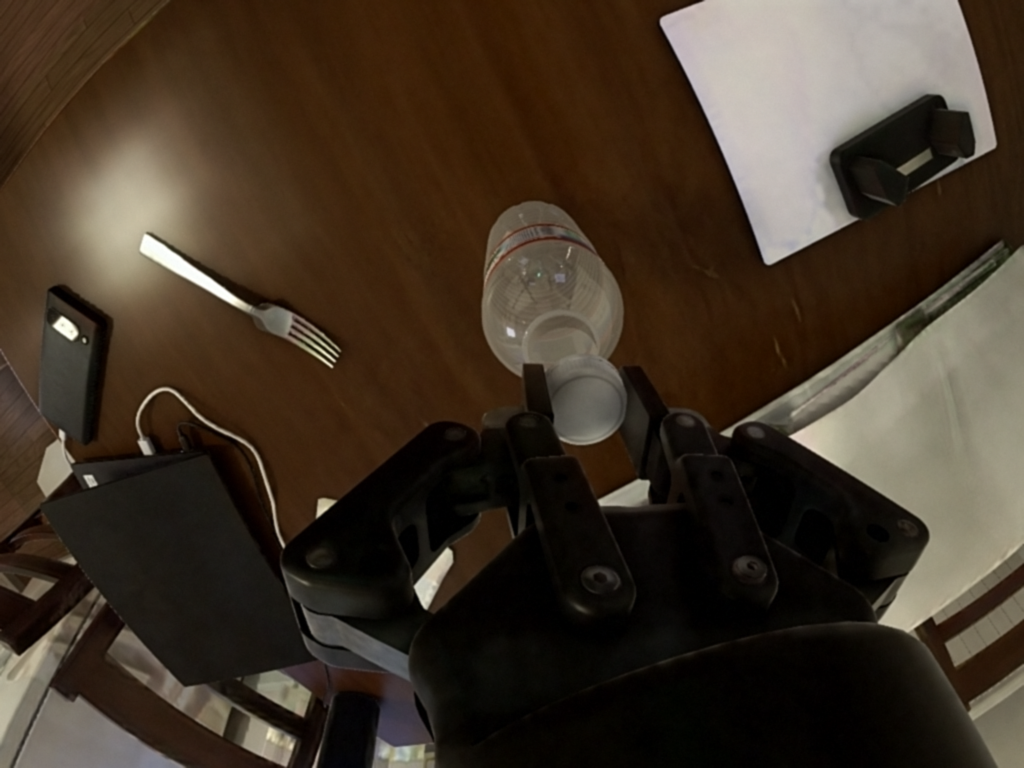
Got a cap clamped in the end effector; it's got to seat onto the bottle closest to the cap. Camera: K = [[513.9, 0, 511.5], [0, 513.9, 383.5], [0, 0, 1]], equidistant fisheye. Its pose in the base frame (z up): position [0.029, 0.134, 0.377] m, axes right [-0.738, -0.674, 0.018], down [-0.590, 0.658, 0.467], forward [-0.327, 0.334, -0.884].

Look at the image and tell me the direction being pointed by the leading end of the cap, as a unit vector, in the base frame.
[-0.01, 0.02, -1.00]
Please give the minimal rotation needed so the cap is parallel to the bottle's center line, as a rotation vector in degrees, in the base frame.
[-1, -1, 0]
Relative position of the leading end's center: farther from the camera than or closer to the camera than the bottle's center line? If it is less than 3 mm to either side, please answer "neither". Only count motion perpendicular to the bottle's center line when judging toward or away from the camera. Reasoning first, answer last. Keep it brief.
Leading end at [580, 392], bottle at [564, 359]
Gap along the axis ≈ 16.6 mm
Pushed straight on, it lands at [574, 370]
Its miss has a component of 13.5 px farther from the camera
Scale that way ≈ 2.48 px/mm
Offset = 13.5 / 2.48 = 5.4 mm
So: farther
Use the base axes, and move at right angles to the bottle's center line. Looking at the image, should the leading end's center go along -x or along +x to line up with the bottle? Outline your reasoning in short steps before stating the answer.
Move right ≈ -2.3 mm, along [-0.52, -0.86, 0.00]
Move farther from the camera ≈ -5.4 mm, along [-0.86, 0.52, 0.00]
x: -2.3 × -0.52 + -5.4 × -0.86 = 5.8 mm
So: +x
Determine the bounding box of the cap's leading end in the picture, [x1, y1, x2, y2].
[537, 353, 622, 429]
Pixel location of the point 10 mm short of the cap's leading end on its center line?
[584, 407]
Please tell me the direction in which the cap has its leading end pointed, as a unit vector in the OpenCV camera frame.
[-0.03, -0.45, 0.89]
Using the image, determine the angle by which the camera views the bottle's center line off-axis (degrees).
26 deg
